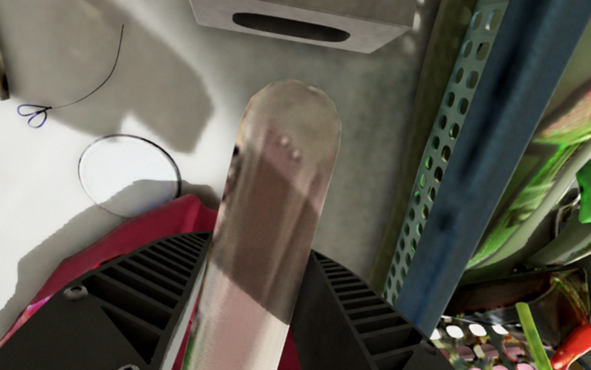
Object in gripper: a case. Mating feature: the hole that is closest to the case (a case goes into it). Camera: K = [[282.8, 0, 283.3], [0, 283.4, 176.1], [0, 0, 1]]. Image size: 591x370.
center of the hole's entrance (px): (292, 28)
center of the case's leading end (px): (304, 83)
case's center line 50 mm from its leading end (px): (265, 230)
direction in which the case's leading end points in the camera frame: [0.25, -0.96, -0.12]
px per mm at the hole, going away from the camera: 1.2
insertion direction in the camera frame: [0.10, -0.99, -0.13]
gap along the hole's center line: 0.016 m
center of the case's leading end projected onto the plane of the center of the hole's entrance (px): (310, 30)
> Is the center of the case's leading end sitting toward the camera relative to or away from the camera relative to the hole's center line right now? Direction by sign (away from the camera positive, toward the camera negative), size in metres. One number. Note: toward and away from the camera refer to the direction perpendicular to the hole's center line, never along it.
0.000
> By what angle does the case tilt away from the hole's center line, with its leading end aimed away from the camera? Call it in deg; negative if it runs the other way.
1
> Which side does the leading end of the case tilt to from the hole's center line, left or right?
right
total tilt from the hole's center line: 9°
